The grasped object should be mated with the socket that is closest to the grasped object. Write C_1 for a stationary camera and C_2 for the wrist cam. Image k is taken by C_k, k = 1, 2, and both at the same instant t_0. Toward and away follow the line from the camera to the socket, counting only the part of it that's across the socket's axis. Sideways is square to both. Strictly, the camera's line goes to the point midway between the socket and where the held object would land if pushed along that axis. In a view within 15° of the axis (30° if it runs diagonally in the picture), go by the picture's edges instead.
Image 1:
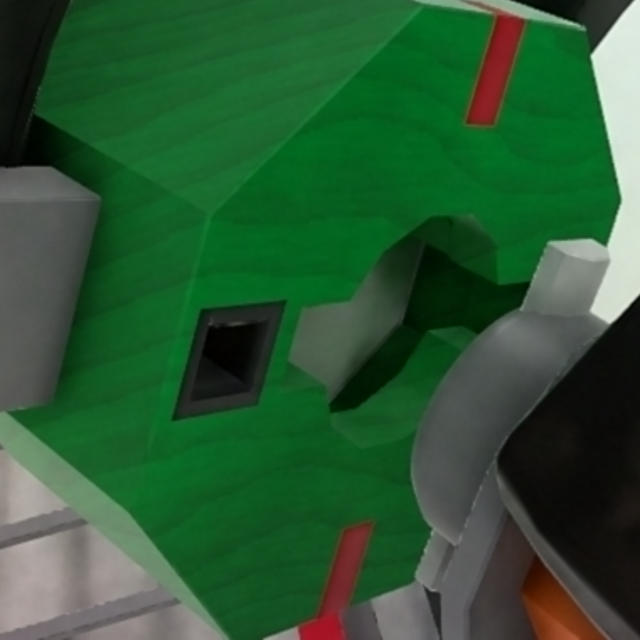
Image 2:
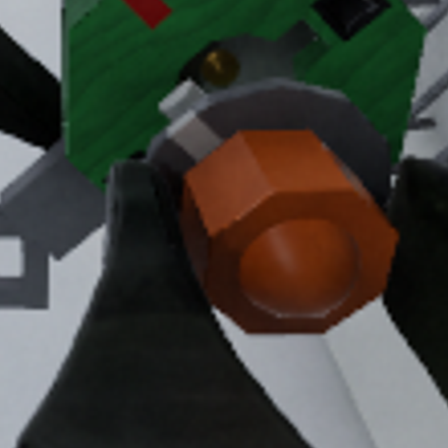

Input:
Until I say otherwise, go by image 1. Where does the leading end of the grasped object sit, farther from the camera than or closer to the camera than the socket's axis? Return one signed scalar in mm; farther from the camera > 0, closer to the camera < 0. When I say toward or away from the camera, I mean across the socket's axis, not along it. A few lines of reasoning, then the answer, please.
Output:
Image 1: leading end at [492, 404], socket at [416, 331]
Image 2: leading end at [235, 148], socket at [239, 97]
Let g be the gap along the axis, d the offset away from image 1's camera, and s the offset downward in image 1
s ≈ 2.4 mm
In image 1 it looks 9.3 mm out along the axis: 0.85 g + 0.53 d - 0.01 s = 9.3
In image 2 it looks -5.3 mm across the axis (right is positive): 0.98 d - 0.22 s = -5.3
Solving: g = 14.0 mm, d = -4.9 mm
=> -4.9
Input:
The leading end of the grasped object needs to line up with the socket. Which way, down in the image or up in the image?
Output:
Up
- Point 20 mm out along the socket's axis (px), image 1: [577, 423]
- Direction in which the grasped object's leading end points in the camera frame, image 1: [-0.68, -0.42, 0.60]
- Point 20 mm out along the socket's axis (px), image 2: [269, 143]
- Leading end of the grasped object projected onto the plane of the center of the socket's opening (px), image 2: [217, 116]
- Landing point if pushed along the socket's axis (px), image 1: [381, 339]
